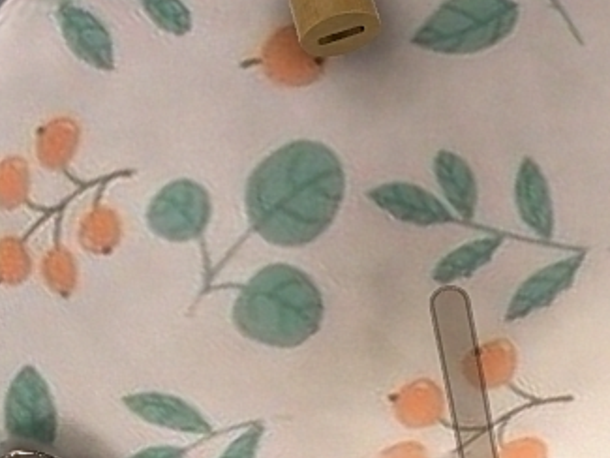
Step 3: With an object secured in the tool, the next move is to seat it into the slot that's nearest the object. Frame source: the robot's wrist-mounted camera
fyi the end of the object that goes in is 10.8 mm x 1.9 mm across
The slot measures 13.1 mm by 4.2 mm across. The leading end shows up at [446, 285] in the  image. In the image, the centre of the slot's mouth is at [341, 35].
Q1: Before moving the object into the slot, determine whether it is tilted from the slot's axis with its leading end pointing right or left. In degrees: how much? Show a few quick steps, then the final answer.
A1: Leading end at [446, 285]
30 mm back along its center line: [467, 399]
If it were straight, that would be at [479, 395]
The difference has a component of 12.3 px left
At about 3.87 px/mm, that's 12.3 / 3.87 = 3.2 mm
Its rear end leans asin(3.2 / 30) = 6° that way, so its leading end points right
=> Right, 6 degrees
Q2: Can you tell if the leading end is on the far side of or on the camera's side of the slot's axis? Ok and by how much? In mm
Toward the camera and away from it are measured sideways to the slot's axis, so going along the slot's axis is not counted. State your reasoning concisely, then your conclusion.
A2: Leading end at [446, 285], slot at [341, 35]
Gap along the axis ≈ 74.4 mm
Pushed straight in, it lands at [370, 40]
Its miss has a component of 12.9 px away from the camera
Scale that way ≈ 1.71 px/mm
Offset = 12.9 / 1.71 = 7.5 mm
=> Far side, 7.5 mm
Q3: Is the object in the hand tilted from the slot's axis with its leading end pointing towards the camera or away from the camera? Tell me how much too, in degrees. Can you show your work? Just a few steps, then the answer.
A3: If it were straight, the object would be seen about 85° from end-on
It's seen about 78° from end-on
Its rear end leans 85 - 78 = 7° towards the camera, so its leading end points away from the camera
=> Away, 7 degrees
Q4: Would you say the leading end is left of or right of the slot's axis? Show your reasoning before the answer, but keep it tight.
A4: Leading end at [446, 285], slot at [341, 35]
Gap along the axis ≈ 74.4 mm
Pushed straight in, it lands at [370, 40]
Its miss has a component of 26.6 px right
Scale that way ≈ 3.64 px/mm
Offset = 26.6 / 3.64 = 7.3 mm
=> Right
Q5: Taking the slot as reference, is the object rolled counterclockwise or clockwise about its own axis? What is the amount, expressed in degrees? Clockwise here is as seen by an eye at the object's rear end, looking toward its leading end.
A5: Clockwise, 8 degrees
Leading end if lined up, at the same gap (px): [417, 291]
